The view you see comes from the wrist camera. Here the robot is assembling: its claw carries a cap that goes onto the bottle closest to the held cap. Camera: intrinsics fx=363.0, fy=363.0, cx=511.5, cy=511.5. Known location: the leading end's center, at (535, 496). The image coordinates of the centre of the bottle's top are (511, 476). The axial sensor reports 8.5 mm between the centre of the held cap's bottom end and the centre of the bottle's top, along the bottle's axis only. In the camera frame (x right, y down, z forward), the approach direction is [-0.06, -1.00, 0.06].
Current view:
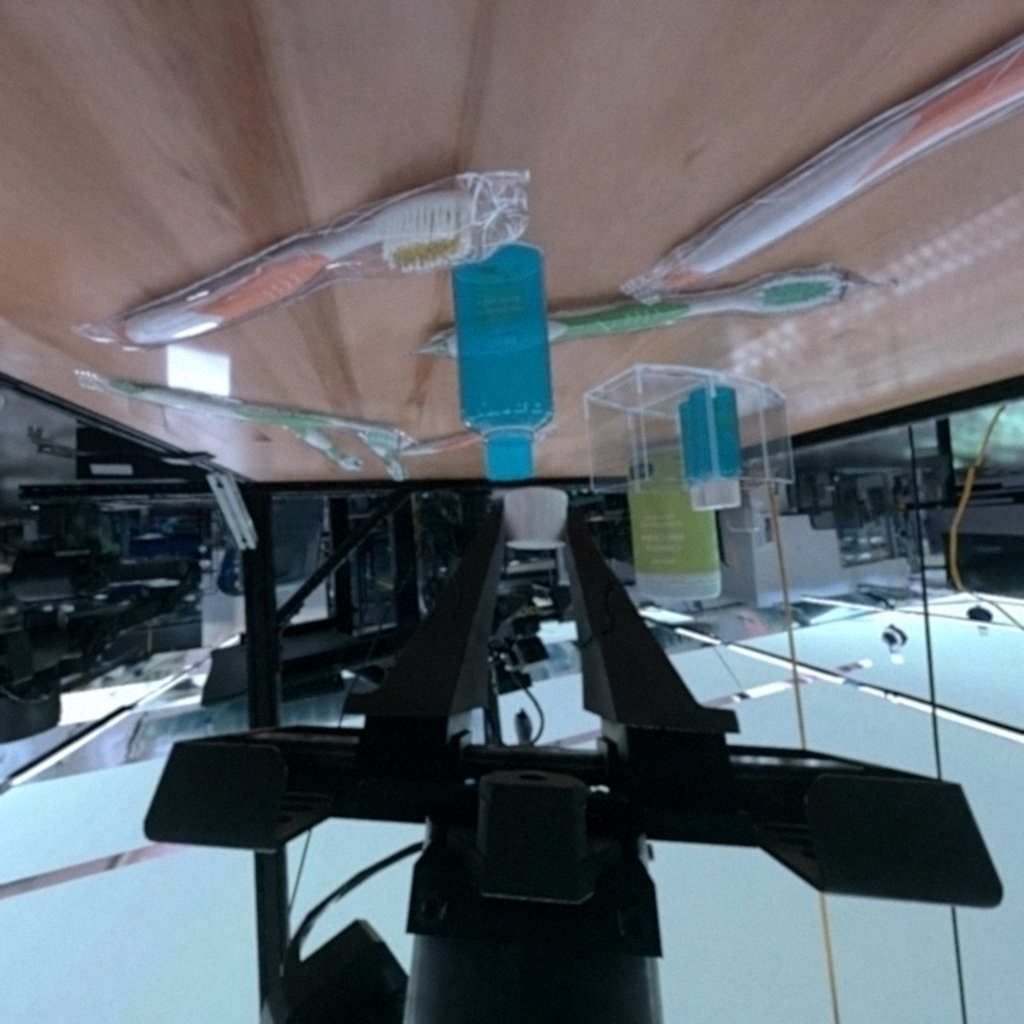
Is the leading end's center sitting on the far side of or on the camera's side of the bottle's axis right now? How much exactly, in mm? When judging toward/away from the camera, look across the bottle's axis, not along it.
Can't tell exactly from this view: somewhere between 7.0 mm to the camera's side and 4.0 mm to the far side. A closer look or another angle would help.
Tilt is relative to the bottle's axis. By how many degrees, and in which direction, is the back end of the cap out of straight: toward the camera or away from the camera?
9°, toward the camera
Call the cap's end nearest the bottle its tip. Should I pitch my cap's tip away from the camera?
No.
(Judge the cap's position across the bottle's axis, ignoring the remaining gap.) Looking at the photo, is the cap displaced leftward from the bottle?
No
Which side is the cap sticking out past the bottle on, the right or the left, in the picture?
right
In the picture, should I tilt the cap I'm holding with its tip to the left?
Yes
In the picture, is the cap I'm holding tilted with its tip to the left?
No
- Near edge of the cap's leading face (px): (536, 487)
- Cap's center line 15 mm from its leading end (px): (535, 536)
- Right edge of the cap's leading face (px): (566, 496)
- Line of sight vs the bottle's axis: 81°
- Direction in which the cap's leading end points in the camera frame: [0.01, -0.98, 0.22]
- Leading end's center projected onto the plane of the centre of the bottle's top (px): (534, 473)
